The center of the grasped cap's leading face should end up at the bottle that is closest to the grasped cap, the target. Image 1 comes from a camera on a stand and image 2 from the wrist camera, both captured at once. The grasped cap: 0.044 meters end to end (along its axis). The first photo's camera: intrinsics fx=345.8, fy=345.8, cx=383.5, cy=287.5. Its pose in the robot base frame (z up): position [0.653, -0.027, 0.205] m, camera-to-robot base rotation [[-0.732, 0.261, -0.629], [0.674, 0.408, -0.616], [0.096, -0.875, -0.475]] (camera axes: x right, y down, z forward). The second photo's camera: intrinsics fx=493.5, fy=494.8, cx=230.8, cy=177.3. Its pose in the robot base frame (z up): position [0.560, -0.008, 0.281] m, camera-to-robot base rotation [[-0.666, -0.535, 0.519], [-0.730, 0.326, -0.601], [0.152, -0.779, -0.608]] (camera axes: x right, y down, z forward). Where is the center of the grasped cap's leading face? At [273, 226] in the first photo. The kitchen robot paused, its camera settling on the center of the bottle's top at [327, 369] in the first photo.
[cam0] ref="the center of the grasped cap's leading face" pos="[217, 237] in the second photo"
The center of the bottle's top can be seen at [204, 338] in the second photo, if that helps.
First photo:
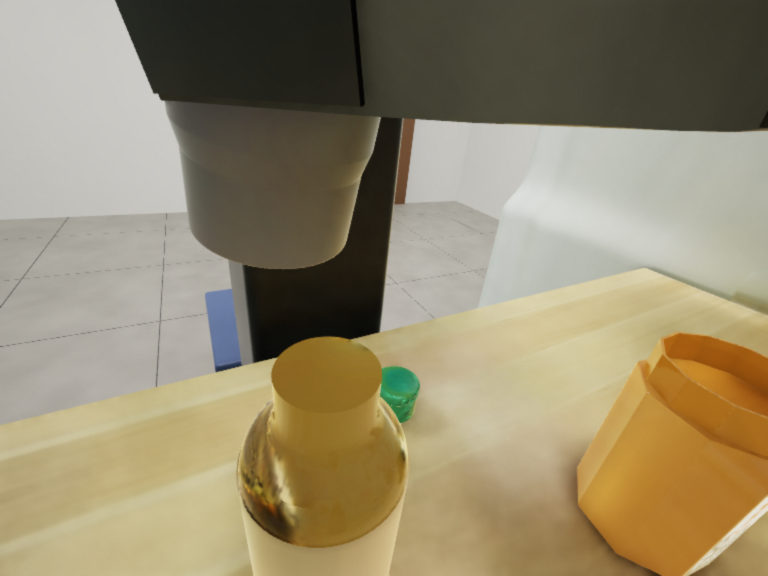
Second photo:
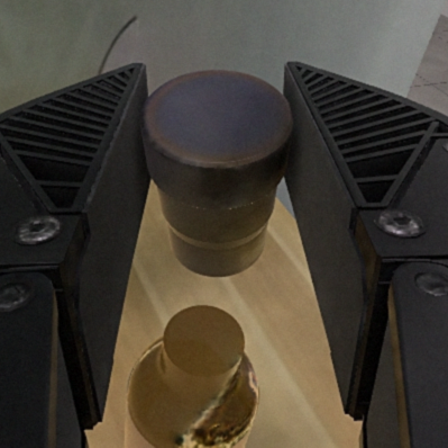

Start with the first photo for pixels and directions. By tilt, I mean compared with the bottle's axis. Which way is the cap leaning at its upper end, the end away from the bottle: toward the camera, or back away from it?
Toward the camera
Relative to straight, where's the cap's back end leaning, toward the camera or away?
It's leaning toward the camera.
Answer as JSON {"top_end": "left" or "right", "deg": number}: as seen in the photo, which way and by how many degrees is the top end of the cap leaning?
{"top_end": "right", "deg": 7}
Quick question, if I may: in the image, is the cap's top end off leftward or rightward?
It is off 7° rightward.
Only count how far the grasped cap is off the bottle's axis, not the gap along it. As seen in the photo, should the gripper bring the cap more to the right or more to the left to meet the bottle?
It should bring it more to the right.
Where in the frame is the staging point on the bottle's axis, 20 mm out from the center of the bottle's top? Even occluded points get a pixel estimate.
[329, 293]
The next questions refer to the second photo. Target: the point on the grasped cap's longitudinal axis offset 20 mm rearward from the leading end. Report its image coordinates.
[216, 189]
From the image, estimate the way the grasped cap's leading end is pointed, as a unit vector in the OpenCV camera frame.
[-0.01, 0.68, 0.73]
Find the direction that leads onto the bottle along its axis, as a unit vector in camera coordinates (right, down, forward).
[-0.15, 0.78, 0.61]
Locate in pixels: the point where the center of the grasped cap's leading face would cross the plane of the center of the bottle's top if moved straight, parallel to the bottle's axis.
[203, 310]
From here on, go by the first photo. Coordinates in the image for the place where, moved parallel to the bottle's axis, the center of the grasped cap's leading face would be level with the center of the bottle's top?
[281, 368]
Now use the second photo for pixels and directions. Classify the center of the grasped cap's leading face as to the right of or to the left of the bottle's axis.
left
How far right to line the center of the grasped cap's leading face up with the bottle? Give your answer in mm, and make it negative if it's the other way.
2
